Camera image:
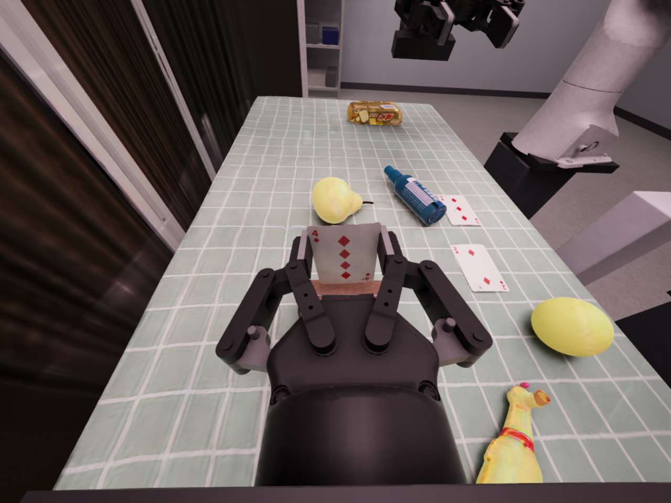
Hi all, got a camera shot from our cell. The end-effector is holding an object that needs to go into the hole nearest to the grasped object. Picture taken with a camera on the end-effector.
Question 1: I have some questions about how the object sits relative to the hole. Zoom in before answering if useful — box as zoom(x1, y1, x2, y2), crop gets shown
zoom(300, 190, 410, 300)
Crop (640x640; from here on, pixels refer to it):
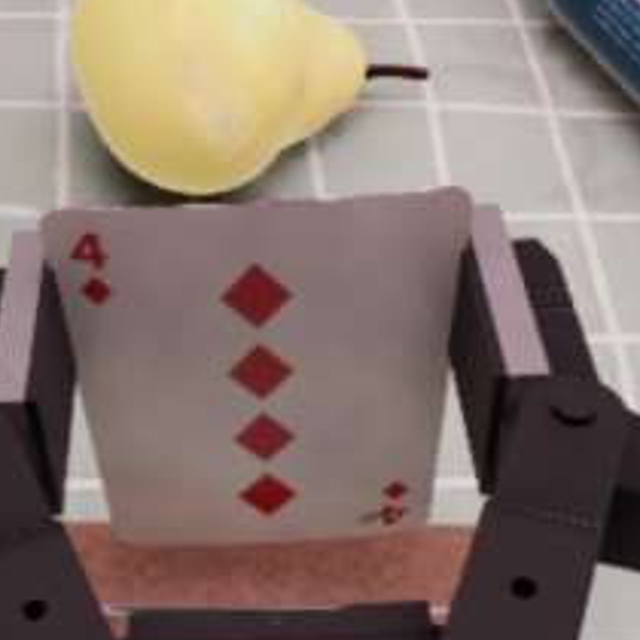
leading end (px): (272, 538)
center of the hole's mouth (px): (265, 615)
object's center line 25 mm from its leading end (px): (267, 463)
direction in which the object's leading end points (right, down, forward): [0.07, 0.61, 0.79]
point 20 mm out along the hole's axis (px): (274, 562)
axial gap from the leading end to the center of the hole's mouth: 15.6 mm
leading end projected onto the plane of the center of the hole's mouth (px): (264, 580)
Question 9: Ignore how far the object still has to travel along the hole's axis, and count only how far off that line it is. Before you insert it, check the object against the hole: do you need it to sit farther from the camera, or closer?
Closer
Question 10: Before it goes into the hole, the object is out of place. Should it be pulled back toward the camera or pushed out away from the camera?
Pulled back
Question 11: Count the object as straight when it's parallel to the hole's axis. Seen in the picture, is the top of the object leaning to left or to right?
left
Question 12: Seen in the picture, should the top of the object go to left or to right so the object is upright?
right
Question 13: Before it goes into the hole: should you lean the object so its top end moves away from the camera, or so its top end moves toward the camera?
away
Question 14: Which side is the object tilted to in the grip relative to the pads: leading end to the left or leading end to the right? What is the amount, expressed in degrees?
0°
